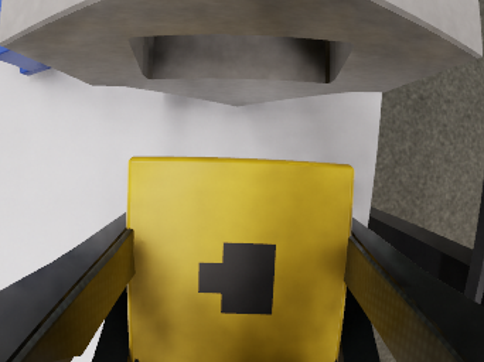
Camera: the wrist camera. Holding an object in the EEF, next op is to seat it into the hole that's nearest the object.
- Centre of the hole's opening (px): (240, 61)
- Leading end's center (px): (240, 163)
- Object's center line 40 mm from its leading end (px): (233, 323)
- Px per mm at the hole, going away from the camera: 0.9
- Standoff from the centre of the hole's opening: 25.7 mm
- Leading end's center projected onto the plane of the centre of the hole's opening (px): (242, 59)

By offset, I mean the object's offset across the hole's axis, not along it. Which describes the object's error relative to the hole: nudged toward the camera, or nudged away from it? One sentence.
It's nudged toward the camera.

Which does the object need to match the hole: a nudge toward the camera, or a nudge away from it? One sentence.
It needs a nudge away from the camera.

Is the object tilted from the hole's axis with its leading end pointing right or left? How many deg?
Right, 1 degree

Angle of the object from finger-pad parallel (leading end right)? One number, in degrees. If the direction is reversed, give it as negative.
0

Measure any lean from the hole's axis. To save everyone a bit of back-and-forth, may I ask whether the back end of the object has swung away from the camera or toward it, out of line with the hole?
Toward

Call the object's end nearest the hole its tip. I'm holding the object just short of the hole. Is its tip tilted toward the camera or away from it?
Away from the camera.
